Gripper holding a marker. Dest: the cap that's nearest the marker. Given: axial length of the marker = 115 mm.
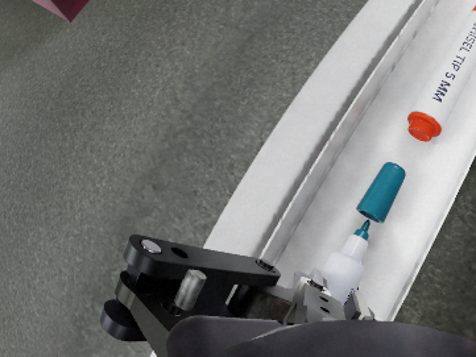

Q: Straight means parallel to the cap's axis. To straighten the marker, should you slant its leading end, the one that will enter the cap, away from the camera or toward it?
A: toward

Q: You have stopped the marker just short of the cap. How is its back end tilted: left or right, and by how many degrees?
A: Right, 2°

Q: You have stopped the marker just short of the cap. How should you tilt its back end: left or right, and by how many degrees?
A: Left, 2°
